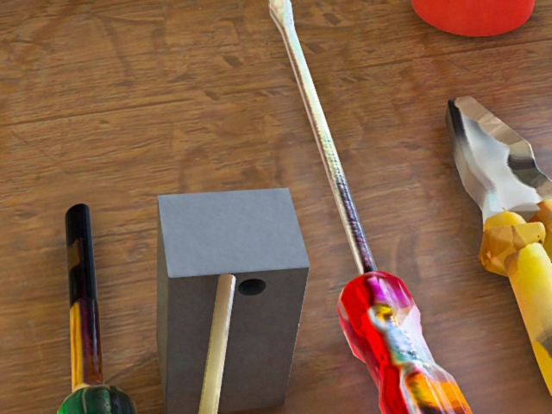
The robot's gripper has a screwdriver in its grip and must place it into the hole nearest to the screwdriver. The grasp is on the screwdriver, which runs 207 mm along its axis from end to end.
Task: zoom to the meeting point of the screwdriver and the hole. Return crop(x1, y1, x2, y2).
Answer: crop(160, 190, 310, 340)
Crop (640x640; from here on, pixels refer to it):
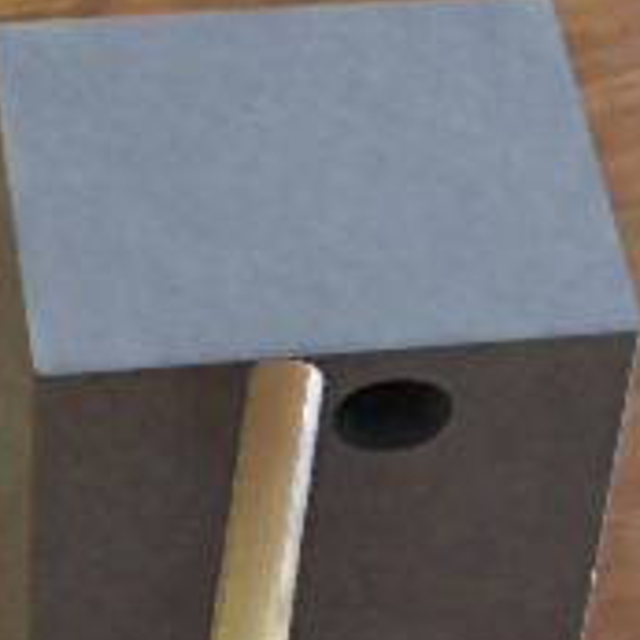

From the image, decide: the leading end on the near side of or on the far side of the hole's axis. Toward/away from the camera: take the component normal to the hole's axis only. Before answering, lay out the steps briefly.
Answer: Leading end at (288, 372), hole at (392, 415)
Gap along the axis ≈ 3.1 mm
Pushed straight in, it lands at (281, 334)
Its miss has a component of 102.6 px to the near side
Scale that way ≈ 10.1 px/mm
Offset = 102.6 / 10.1 = 10.2 mm
Answer: Near side

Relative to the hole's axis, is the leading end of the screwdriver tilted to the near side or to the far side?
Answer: Near side

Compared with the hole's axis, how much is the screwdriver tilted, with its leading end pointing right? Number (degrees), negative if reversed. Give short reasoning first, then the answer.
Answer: Leading end at (288, 372)
10 mm back along its center line: (258, 517)
If it were straight, that would be at (313, 498)
The difference has a component of 58.0 px left
At about 16.77 px/mm, that's 58.0 / 16.77 = 3.5 mm
Its rear end leans asin(3.5 / 10) = 20° that way, so its leading end points right
Answer: +20

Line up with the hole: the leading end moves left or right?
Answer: Right

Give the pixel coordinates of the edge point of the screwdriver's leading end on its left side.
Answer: (252, 368)

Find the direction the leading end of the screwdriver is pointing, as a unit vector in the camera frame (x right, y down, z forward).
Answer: [0.15, -0.84, 0.52]

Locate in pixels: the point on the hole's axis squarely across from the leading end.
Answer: (400, 453)
